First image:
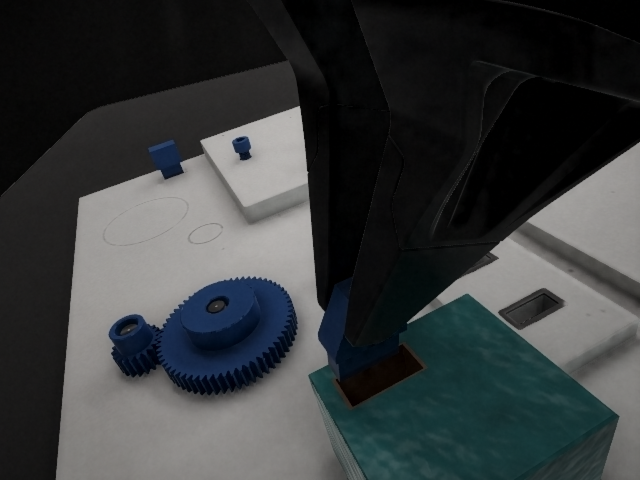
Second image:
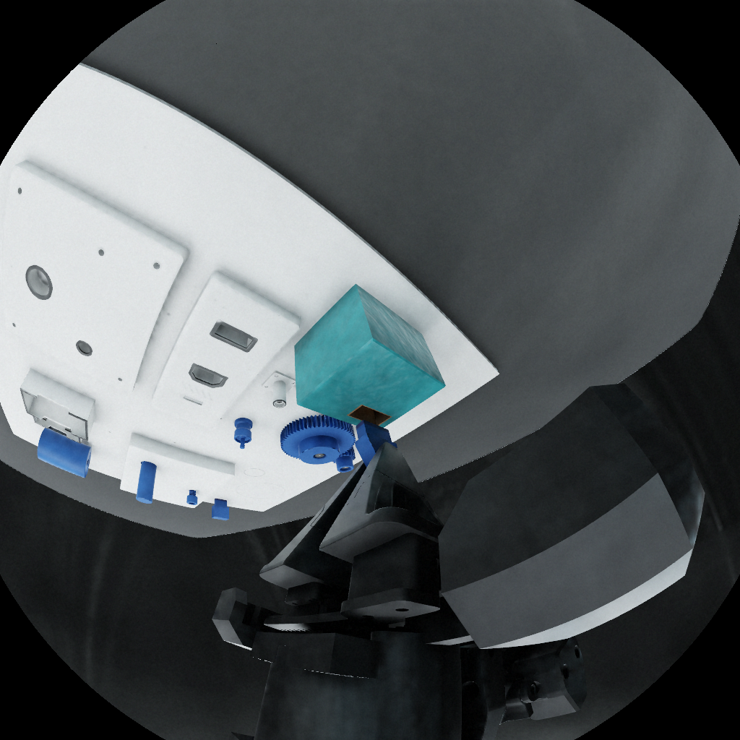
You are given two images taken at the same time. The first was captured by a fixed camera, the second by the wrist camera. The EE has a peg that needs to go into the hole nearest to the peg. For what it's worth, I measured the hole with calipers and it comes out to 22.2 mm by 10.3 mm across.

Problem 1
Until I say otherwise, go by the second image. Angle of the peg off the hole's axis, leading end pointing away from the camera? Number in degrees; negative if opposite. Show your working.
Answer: If it were straight, the peg would be seen about 61° from end-on
It's seen about 54° from end-on
Its back end leans 61 - 54 = 7° towards the camera, so its leading end points away from the camera
Answer: 7

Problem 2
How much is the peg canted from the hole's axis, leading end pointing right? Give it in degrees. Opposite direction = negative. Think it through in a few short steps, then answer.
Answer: Leading end at (372, 428)
10 mm back along its center line: (376, 443)
If it were straight, that would be at (376, 444)
The difference has a component of 0.0 px left
At about 1.94 px/mm, that's 0.0 / 1.94 = 0.0 mm
Its back end leans asin(0.0 / 10) = 0° that way
Answer: 0

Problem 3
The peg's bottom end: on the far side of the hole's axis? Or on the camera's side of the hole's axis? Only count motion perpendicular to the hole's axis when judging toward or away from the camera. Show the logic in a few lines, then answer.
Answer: The second image: leading end at (372, 428), hole at (370, 416)
The first image: leading end at (363, 359), hole at (379, 373)
Let g be the gap along the axis, d the offset away from the second image's camera, and s the offset to the right in the second image
s ≈ -0.4 mm
In the second image it looks 6.5 mm out along the axis: 0.86 g + 0.52 d = 6.5
In the first image it looks -3.3 mm across the axis (right is positive): -0.96 d - 0.27 s = -3.3
Solving: g = 5.4 mm, d = 3.6 mm
Answer: far side

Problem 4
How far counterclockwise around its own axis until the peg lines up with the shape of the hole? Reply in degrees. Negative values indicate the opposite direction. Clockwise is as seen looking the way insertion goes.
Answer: -3

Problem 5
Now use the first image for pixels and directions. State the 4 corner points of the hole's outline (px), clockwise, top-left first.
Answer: (335, 379), (402, 344), (423, 368), (352, 407)

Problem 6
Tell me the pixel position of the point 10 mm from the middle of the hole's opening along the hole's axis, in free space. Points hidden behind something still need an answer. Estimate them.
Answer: (374, 349)

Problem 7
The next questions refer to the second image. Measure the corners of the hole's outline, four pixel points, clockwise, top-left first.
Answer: (348, 415), (362, 405), (390, 416), (377, 425)

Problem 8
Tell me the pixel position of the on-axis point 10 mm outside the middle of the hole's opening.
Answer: (374, 432)

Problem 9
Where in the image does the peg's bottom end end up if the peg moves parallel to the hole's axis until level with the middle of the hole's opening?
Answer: (370, 419)

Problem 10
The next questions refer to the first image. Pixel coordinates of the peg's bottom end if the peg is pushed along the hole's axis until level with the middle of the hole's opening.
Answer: (366, 372)
